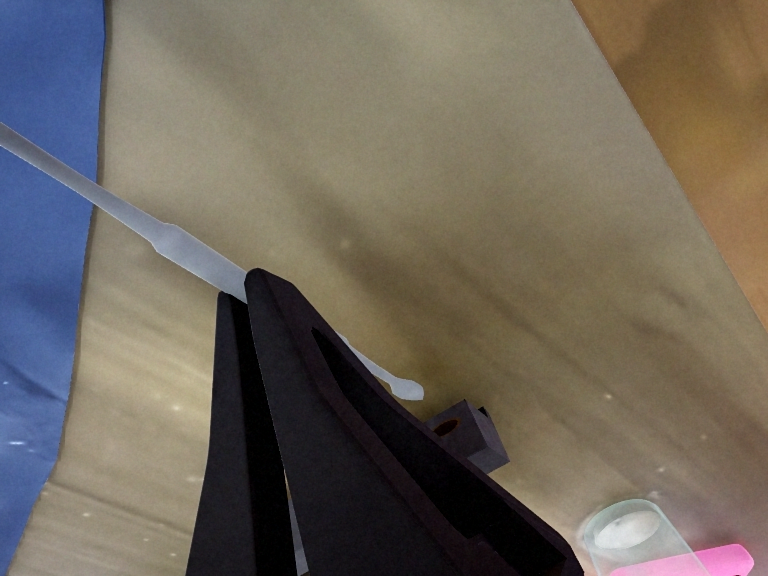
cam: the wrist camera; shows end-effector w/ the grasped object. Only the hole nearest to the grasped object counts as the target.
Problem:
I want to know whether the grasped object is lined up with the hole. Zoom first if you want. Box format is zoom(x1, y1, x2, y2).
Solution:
zoom(380, 370, 480, 470)
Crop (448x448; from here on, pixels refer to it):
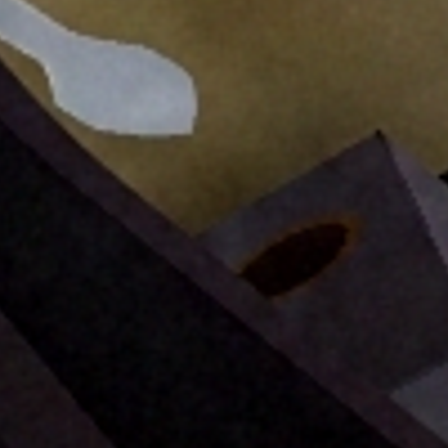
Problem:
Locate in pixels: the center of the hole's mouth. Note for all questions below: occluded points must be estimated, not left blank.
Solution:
x=289, y=262
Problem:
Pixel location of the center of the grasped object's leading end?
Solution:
x=189, y=131
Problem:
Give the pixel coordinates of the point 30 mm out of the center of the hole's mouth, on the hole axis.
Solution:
x=107, y=147
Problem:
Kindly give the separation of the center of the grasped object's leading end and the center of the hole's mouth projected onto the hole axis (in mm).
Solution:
7.7
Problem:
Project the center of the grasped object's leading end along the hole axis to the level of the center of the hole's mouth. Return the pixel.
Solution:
x=231, y=160
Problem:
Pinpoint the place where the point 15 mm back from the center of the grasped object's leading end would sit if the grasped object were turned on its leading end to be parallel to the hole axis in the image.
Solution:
x=97, y=67
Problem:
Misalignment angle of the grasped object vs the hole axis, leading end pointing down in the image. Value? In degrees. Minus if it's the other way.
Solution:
-0.9
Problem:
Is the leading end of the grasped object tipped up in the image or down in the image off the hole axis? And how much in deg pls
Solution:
0.9 degrees up
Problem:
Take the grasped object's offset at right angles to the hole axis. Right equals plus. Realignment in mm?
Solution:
4.0 mm
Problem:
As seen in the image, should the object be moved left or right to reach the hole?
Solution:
Right
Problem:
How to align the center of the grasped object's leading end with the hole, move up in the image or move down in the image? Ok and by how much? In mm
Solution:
7.8 mm down
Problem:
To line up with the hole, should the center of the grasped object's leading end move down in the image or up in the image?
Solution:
Down
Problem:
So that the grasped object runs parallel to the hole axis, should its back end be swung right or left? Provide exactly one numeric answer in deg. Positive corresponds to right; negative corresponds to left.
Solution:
0.2
